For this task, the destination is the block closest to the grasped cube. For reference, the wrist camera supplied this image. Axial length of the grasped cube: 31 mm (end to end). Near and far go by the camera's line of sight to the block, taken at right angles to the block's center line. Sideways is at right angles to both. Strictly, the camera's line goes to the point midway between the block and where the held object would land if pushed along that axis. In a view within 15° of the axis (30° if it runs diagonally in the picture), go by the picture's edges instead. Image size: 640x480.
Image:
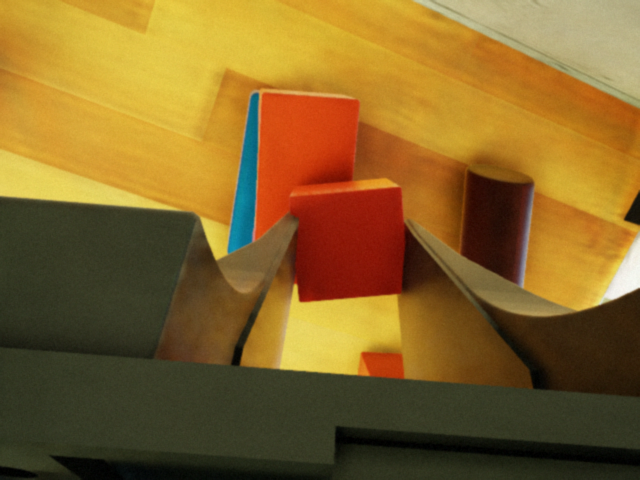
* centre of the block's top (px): (305, 195)
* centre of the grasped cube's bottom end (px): (344, 227)
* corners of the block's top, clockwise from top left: (261, 91), (361, 99), (343, 287), (252, 284)
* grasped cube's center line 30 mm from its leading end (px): (349, 244)
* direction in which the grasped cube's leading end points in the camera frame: [0.00, -0.17, 0.99]
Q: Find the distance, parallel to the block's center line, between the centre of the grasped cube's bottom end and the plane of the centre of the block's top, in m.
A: Unclear from nearly end-on: about 0.000 to 0.009 m. A side view would help.
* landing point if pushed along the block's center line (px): (341, 222)
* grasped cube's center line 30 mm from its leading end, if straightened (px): (363, 258)
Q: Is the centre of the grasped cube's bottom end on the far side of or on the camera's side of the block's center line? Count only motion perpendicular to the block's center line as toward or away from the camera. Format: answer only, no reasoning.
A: far side
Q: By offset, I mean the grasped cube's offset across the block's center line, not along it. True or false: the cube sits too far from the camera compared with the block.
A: True
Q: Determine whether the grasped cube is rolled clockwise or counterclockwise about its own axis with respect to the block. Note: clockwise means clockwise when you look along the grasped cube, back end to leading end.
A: counterclockwise
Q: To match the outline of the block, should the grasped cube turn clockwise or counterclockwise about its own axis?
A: clockwise
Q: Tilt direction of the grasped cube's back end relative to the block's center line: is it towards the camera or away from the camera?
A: towards
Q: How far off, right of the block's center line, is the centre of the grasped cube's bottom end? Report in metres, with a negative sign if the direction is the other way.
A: 0.006
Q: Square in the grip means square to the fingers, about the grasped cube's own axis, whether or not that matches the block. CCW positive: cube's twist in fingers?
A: +10°
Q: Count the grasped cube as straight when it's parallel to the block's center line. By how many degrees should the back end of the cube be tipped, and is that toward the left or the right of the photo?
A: 3°, toward the right.
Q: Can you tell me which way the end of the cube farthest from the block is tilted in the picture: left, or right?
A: Left
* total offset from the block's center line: 0.015 m
